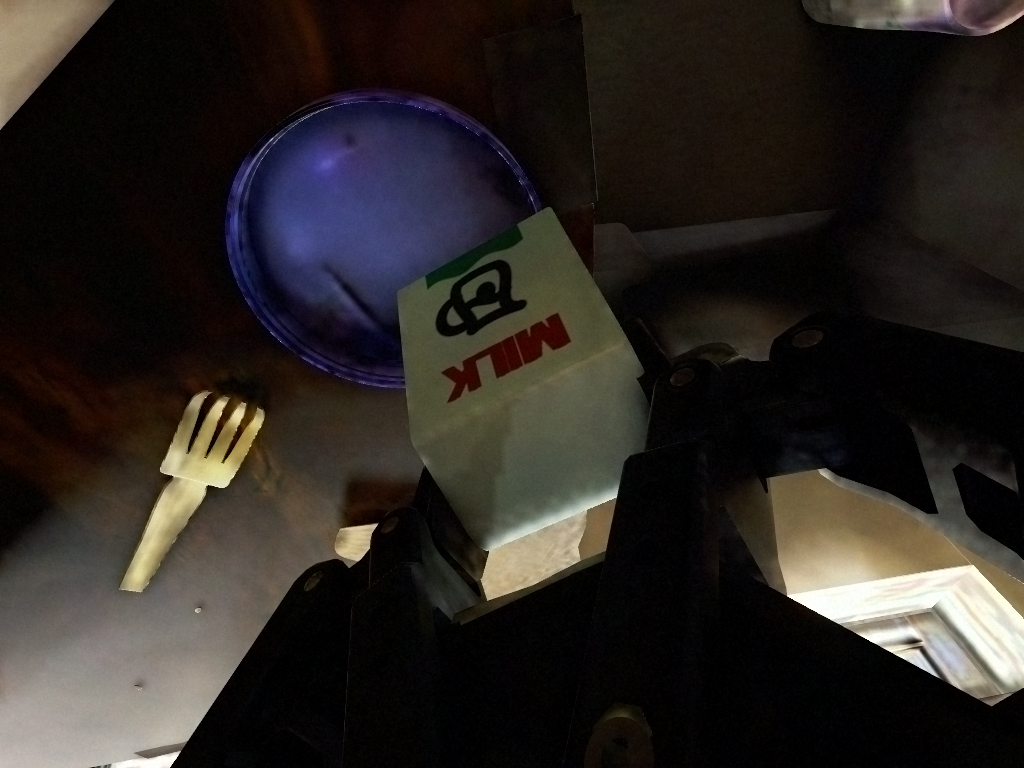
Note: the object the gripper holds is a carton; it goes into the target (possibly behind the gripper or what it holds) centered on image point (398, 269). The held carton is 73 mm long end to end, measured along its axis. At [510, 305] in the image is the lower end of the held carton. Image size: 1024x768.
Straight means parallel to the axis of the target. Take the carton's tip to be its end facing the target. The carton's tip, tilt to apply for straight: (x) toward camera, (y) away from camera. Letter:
y

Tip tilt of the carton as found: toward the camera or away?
As found, the tip is tilted 9° toward the camera.

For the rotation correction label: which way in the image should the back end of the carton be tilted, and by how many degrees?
Left, 3°

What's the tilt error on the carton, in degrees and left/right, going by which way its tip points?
3° left

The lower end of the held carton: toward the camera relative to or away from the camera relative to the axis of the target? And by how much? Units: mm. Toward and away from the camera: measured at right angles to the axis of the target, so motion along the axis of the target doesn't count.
away, 11.9 mm

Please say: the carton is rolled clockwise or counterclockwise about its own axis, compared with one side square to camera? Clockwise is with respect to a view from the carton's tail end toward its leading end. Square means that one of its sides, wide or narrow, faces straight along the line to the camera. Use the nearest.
counterclockwise
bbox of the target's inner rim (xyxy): [231, 104, 545, 385]
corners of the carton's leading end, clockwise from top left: [395, 290], [553, 200], [608, 317], [478, 382]
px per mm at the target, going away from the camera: 3.0
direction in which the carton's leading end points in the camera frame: [-0.20, -0.73, 0.66]
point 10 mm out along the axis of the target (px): [396, 285]
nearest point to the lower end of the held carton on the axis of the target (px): [397, 280]
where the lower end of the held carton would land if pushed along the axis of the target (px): [507, 294]
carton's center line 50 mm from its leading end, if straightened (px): [539, 410]
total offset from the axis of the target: 35.6 mm
